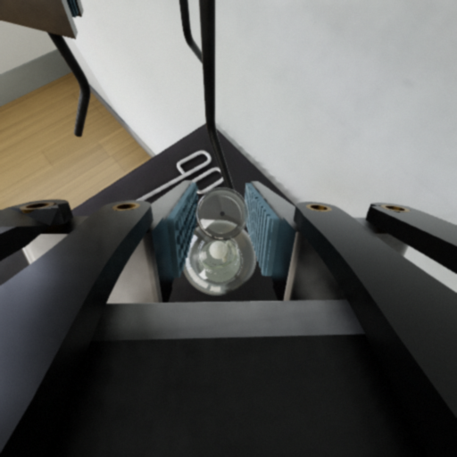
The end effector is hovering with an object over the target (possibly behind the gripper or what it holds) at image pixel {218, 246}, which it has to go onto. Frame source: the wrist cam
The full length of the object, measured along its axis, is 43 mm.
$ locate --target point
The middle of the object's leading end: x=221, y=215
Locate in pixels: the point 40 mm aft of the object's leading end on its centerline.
x=222, y=214

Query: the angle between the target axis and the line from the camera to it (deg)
11°

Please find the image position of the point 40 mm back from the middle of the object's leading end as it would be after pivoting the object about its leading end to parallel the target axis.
x=221, y=185

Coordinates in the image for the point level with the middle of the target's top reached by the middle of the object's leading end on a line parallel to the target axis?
x=221, y=236

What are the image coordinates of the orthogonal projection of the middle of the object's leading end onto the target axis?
x=216, y=230

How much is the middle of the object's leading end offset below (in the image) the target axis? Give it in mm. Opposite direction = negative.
-9.8

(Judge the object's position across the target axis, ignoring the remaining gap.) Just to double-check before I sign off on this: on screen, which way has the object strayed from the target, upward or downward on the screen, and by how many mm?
Upward, 9.8 mm

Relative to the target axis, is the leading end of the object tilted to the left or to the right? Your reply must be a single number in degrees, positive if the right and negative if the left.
-1

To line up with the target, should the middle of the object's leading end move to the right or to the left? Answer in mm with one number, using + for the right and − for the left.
-3.3

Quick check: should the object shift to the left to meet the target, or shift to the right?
It should shift to the left.

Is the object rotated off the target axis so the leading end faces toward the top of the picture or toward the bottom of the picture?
up
